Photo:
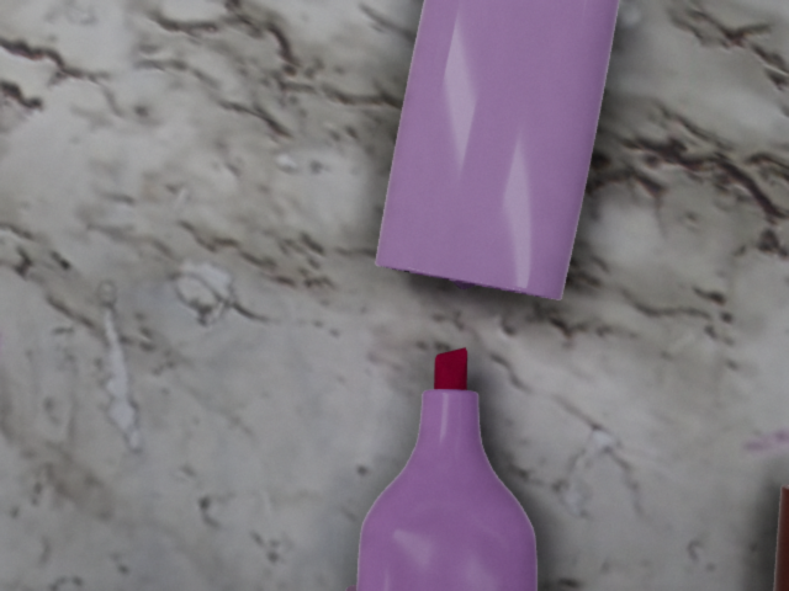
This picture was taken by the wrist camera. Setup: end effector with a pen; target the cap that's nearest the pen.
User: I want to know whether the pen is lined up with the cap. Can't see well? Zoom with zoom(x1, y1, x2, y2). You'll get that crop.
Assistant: zoom(280, 150, 690, 560)
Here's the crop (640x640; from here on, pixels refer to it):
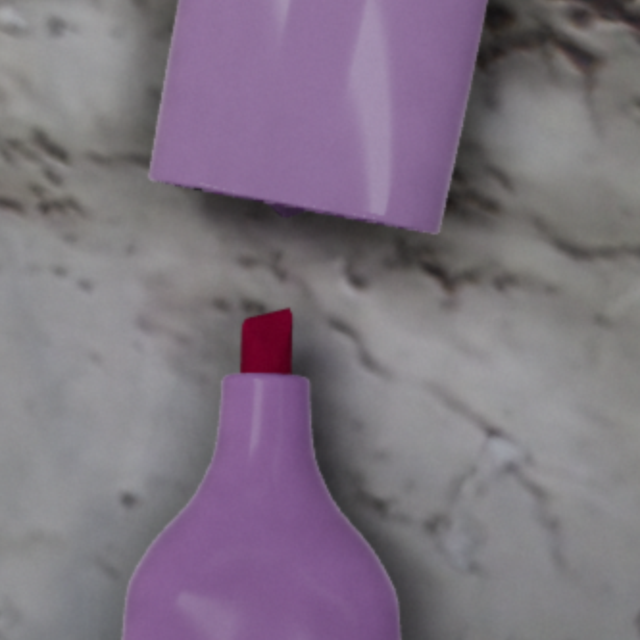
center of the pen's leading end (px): [267, 307]
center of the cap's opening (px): [292, 206]
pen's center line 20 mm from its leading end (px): [262, 555]
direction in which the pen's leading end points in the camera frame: [0.03, -0.98, 0.20]
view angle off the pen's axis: 82°
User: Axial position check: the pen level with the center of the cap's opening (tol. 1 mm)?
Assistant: no
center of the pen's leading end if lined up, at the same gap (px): [272, 310]
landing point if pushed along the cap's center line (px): [286, 205]
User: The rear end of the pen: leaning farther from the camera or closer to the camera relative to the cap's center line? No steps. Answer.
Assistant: closer
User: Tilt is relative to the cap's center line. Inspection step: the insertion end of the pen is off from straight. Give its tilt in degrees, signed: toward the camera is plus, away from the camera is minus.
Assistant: -12°
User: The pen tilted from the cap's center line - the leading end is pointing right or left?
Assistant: left
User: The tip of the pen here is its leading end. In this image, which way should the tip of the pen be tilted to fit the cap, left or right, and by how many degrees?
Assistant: Right, 10 degrees
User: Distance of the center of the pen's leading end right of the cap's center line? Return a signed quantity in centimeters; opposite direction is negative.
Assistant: 0.0
